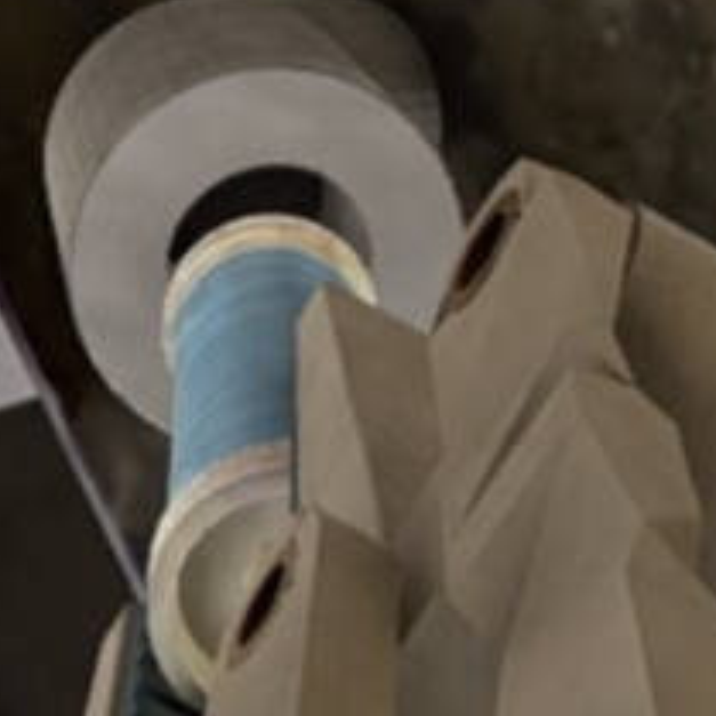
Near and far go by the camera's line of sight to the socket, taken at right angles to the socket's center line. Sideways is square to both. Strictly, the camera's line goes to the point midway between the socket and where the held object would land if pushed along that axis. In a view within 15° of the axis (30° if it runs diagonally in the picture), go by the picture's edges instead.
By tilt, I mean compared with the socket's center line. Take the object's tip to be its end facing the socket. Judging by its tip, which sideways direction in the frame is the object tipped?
Right
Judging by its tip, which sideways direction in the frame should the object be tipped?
Left
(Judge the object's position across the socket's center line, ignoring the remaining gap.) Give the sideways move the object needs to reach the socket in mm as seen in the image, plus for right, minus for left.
+2.4 mm
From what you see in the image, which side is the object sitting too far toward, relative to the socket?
The left
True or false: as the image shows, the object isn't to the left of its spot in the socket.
False
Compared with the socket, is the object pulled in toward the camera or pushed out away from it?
Pulled in
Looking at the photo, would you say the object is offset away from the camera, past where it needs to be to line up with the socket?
No
